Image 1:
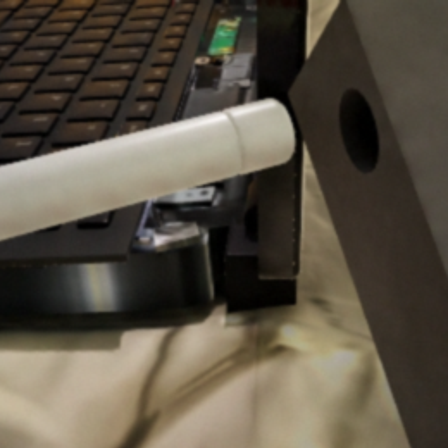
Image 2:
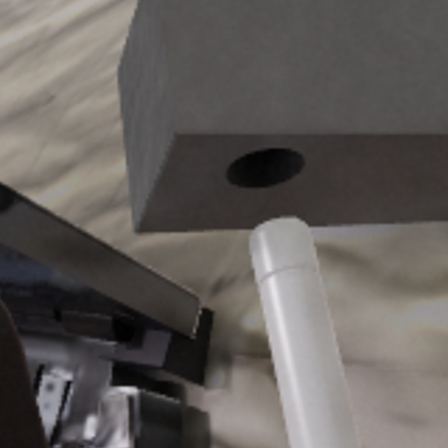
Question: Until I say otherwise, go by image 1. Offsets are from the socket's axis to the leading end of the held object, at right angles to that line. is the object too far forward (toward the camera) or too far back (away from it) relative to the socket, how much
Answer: too far forward, 4 mm
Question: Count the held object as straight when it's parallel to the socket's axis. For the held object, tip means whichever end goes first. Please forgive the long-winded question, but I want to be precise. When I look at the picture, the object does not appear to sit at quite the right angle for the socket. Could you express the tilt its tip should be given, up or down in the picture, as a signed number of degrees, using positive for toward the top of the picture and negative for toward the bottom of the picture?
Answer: -2°
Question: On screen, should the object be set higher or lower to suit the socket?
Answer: lower
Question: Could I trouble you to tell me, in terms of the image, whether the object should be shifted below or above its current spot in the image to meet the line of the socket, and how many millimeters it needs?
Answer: Below, 3 mm
